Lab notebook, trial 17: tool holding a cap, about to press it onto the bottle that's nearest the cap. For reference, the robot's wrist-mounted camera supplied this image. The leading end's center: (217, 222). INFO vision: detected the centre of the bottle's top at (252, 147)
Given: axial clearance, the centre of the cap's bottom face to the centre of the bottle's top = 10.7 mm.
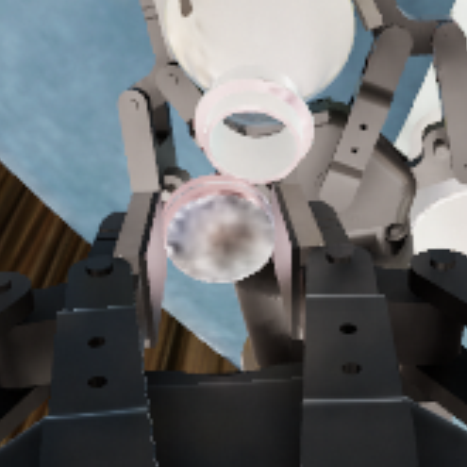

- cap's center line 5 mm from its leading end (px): (218, 233)
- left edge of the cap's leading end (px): (162, 215)
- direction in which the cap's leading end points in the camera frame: [-0.01, -0.38, 0.93]
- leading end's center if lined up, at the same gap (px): (248, 175)
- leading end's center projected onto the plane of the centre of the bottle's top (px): (223, 194)
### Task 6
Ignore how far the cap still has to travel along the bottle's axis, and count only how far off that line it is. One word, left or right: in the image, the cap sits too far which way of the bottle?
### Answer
left
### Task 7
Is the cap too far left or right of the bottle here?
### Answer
left
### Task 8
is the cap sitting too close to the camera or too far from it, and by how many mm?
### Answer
too far from the camera, 18 mm
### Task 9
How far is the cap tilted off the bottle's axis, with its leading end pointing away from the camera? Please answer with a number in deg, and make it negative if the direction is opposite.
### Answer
+13
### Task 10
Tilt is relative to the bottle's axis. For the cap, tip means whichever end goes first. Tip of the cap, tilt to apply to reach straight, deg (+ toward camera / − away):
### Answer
13°
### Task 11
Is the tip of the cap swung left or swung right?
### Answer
It's swung left.
